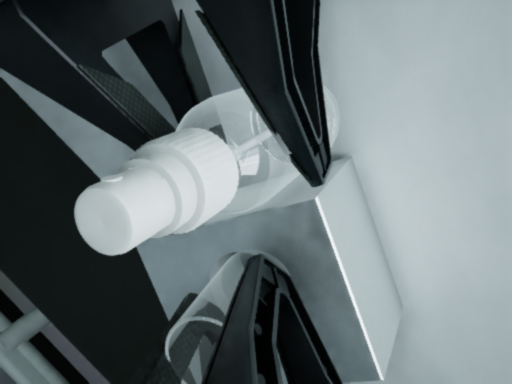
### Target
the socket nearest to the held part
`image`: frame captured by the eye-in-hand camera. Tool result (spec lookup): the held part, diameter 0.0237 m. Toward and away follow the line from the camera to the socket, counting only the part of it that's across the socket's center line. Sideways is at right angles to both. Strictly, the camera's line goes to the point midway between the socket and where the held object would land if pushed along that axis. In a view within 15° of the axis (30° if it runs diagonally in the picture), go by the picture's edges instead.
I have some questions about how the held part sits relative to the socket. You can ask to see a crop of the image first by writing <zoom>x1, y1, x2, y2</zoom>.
<zoom>120, 124, 380, 384</zoom>
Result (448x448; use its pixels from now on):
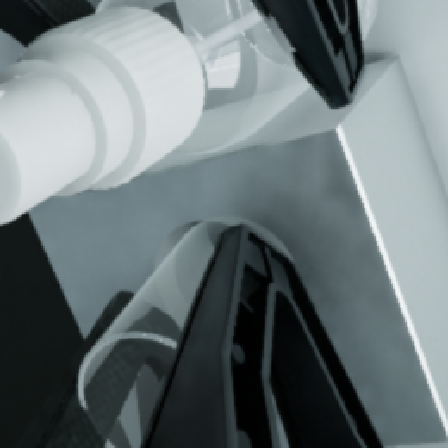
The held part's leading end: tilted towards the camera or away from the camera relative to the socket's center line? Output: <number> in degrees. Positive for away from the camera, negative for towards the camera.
4.8
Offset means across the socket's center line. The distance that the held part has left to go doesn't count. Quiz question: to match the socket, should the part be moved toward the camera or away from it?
Away from it
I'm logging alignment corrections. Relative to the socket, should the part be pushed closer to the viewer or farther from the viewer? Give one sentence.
It should be pushed farther from the viewer.
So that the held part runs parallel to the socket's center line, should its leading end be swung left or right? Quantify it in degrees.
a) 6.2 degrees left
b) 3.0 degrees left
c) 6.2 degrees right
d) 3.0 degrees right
d
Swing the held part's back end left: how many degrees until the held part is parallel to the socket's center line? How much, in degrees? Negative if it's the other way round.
3.0
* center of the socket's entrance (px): (217, 285)
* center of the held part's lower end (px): (235, 276)
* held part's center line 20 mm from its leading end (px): (198, 332)
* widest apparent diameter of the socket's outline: 141 px
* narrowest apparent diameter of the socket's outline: 111 px
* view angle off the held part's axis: 32.6 degrees
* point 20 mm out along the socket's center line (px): (170, 340)
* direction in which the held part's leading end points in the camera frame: [0.30, -0.29, 0.91]
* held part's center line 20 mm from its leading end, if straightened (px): (188, 334)
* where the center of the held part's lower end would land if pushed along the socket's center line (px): (244, 265)
